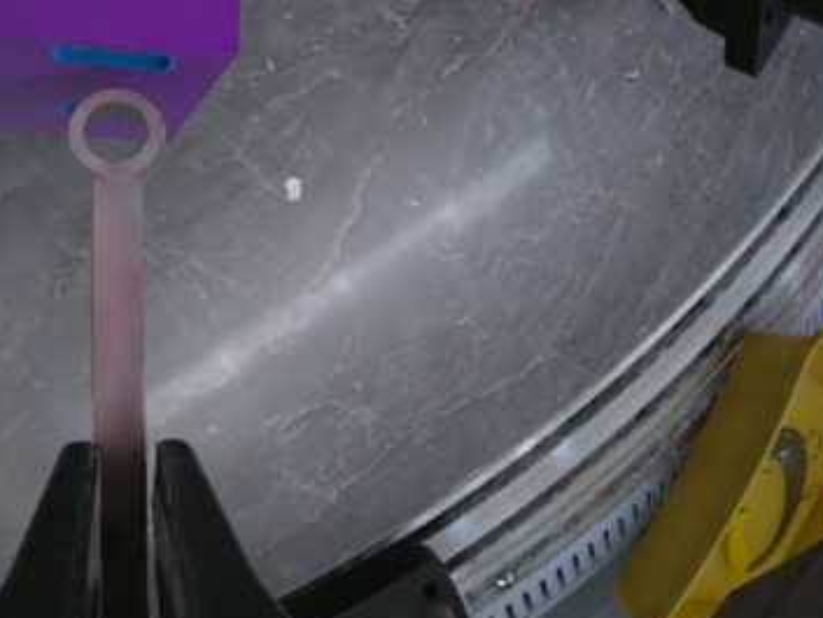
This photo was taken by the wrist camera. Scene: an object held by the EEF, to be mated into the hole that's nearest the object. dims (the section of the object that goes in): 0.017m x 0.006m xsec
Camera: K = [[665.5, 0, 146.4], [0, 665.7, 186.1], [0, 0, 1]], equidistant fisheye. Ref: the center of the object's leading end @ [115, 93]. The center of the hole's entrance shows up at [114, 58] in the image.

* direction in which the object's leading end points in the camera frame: [-0.02, -0.95, 0.30]
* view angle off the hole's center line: 72.4 deg
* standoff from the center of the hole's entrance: 5 mm
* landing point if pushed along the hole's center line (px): [117, 64]
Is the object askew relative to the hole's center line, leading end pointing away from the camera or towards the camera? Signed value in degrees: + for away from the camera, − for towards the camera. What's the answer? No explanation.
10.9
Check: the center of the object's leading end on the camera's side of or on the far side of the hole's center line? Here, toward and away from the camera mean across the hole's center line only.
far side
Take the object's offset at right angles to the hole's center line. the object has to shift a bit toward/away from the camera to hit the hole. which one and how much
toward, 3 mm
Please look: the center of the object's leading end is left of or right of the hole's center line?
right
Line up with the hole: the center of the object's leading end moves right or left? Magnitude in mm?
left, 1 mm
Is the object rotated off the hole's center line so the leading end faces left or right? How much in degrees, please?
left, 4.6 deg
